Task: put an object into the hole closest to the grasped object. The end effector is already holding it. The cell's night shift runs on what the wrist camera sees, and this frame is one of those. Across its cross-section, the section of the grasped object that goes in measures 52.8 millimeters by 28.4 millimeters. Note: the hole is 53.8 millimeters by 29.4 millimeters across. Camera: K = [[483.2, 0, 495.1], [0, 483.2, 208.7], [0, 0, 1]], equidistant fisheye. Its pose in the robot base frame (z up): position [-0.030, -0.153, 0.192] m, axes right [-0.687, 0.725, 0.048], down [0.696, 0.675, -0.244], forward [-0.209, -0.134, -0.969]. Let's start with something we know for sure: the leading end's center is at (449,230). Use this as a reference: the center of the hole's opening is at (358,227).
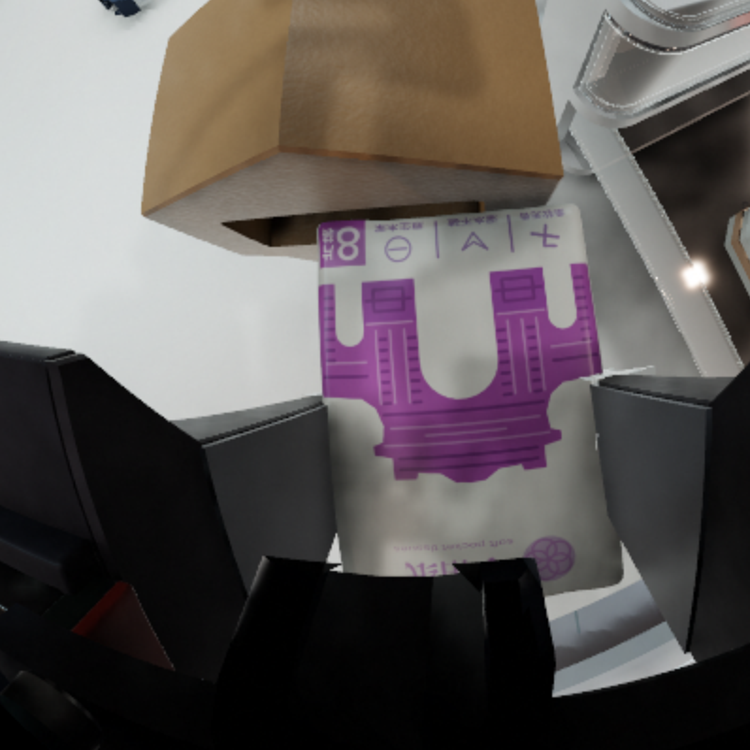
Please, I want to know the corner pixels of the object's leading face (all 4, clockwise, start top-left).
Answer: (313,220), (580,197), (557,237), (347,255)
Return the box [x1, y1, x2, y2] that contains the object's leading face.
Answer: [313, 197, 580, 255]
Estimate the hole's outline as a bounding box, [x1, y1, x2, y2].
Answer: [213, 198, 486, 247]
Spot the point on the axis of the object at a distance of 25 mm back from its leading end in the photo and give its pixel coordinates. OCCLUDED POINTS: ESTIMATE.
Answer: (459,346)
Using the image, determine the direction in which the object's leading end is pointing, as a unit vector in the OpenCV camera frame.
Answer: [-0.10, -0.94, 0.33]
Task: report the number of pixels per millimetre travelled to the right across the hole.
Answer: 4.6
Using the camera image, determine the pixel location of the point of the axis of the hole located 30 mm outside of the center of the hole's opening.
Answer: (367,370)
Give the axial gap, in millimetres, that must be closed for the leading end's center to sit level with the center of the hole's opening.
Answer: 1.5 mm
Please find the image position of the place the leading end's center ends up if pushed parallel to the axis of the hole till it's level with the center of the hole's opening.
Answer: (449,223)
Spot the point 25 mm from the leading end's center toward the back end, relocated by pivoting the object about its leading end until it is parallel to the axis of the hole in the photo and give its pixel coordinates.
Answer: (459,346)
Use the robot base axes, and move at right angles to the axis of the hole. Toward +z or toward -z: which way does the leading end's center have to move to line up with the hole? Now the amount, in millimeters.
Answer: 3.4 mm +z
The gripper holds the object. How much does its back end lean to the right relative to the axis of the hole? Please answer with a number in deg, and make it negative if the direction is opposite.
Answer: -0.5
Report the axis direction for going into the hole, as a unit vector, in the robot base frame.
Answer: [-0.66, -0.76, 0.00]
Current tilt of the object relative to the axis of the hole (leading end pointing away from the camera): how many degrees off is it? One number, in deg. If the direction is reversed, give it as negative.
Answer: 5.6
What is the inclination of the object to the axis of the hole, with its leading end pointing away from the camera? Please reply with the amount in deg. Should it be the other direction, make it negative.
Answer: 5.6
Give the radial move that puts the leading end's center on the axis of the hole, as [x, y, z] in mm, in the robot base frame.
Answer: [14.5, -12.6, 3.4]
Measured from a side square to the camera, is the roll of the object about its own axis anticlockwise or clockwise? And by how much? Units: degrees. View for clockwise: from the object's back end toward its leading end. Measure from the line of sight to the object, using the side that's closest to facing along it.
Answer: 1.5° anticlockwise
